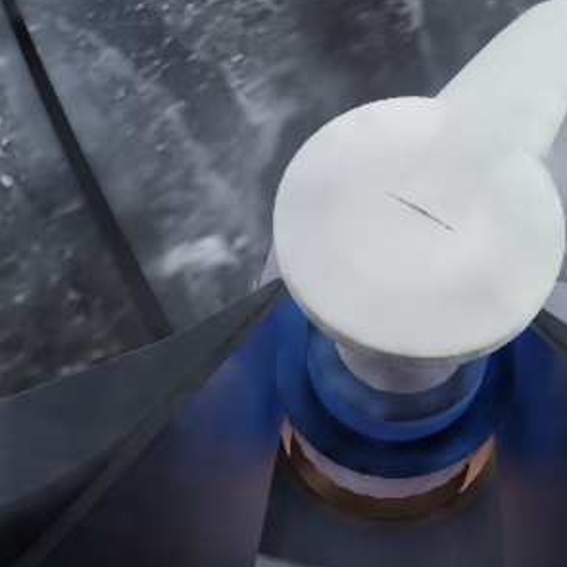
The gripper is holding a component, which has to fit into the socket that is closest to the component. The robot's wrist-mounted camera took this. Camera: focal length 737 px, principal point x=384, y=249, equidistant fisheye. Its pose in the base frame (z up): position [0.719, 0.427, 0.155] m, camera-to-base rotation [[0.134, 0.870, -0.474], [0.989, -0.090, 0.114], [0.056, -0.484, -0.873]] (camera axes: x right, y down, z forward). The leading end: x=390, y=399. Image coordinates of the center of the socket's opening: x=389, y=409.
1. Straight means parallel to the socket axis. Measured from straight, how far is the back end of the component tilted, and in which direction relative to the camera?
3°, toward the camera

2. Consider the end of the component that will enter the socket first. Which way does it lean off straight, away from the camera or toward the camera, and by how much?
Away from the camera, 3°

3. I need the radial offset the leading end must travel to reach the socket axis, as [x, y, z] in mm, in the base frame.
[0.3, 0.1, 0.0]

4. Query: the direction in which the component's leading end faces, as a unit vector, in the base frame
[-0.05, 0.03, -1.00]

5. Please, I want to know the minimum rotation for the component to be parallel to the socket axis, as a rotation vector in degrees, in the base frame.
[-2, -3, 0]

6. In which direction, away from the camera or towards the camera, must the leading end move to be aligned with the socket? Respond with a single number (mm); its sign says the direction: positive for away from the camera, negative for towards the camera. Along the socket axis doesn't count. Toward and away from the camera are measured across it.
-0.2

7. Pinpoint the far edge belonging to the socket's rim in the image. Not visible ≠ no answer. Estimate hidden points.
x=410, y=312

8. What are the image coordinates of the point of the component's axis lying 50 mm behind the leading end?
x=415, y=250

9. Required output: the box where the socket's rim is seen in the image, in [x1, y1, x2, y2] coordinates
[279, 310, 497, 517]

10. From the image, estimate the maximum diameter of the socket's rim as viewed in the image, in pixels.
219 px

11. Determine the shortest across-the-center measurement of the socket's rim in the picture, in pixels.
205 px

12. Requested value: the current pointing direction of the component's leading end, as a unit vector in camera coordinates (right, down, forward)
[-0.04, 0.44, 0.90]

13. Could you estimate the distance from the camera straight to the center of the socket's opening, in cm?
11.5 cm

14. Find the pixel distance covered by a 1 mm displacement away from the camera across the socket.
6.2

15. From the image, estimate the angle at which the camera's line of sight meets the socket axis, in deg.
17°

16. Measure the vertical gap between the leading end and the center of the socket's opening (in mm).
4.7 mm

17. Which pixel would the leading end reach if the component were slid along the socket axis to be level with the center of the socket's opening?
x=388, y=408
